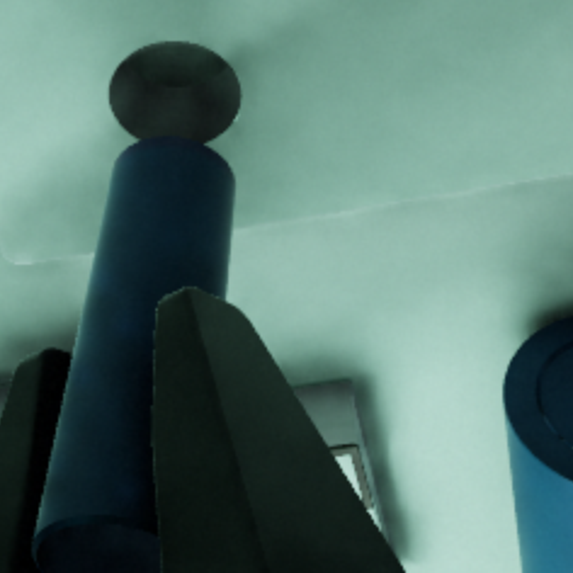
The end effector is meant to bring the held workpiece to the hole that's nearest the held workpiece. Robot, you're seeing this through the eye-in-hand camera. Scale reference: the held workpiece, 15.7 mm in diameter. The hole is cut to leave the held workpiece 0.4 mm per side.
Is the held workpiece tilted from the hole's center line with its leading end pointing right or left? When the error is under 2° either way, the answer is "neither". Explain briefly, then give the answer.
Leading end at (173, 179)
30 mm back along its center line: (143, 385)
If it were straight, that would be at (166, 372)
The difference has a component of 22.5 px left
At about 9.66 px/mm, that's 22.5 / 9.66 = 2.3 mm
Its rear end leans asin(2.3 / 30) = 4° that way, so its leading end points right
Final answer: Right

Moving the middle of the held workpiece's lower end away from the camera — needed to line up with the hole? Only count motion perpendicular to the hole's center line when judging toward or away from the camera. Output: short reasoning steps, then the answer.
Leading end at (173, 179), hole at (174, 96)
Gap along the axis ≈ 7.2 mm
Pushed straight in, it lands at (175, 143)
Its miss has a component of 46.6 px away from the camera
Scale that way ≈ 6.15 px/mm
Offset = 46.6 / 6.15 = 7.6 mm
Final answer: No

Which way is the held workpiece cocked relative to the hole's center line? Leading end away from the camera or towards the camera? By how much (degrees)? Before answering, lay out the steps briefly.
Leading end at (173, 179)
30 mm back along its center line: (143, 385)
If it were straight, that would be at (166, 372)
The difference has a component of 16.4 px away from the camera
At about 6.55 px/mm, that's 16.4 / 6.55 = 2.5 mm
Its rear end leans asin(2.5 / 30) = 5° that way, so its leading end points towards the camera
Final answer: Towards, 5°

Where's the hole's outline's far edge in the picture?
(172, 148)

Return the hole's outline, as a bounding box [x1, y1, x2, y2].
[108, 41, 240, 148]

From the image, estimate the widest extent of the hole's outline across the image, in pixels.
132 px

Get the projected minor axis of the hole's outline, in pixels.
106 px

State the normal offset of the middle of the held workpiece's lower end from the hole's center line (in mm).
7.6 mm
